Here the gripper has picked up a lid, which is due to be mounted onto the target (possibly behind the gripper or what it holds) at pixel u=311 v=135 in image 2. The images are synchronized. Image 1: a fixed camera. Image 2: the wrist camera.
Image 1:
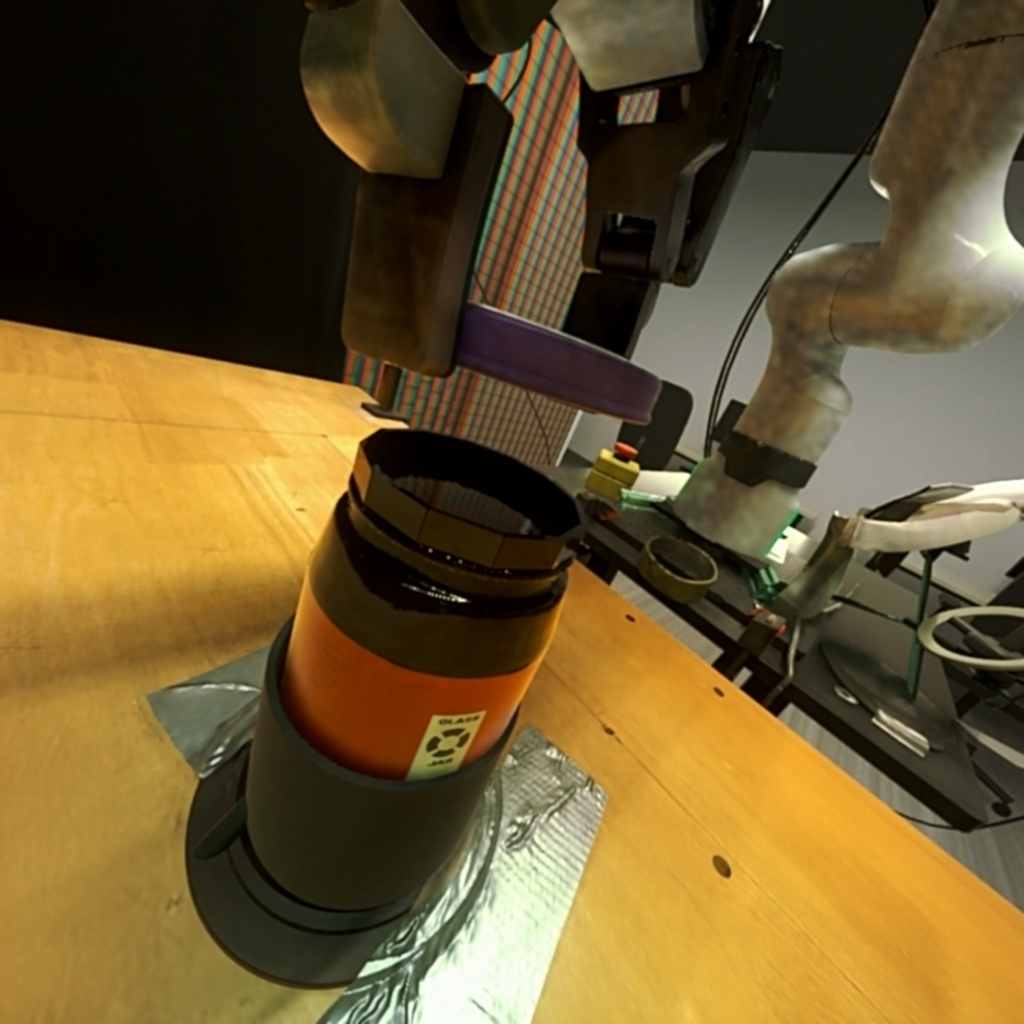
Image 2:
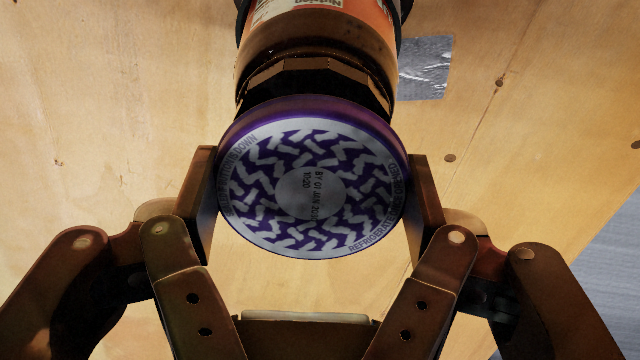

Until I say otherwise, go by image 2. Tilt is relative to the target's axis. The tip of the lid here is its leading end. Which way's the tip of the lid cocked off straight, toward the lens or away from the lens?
Away
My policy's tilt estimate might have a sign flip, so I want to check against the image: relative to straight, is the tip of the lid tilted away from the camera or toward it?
The tip is tilted away from the camera.
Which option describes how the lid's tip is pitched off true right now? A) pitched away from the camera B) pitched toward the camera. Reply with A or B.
A
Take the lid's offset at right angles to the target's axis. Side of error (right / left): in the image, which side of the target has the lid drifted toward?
Right
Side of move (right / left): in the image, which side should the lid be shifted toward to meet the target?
Left
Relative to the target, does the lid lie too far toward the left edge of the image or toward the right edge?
It lies too far toward the right edge.
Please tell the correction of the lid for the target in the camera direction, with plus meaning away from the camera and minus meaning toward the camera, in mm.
+2.4 mm
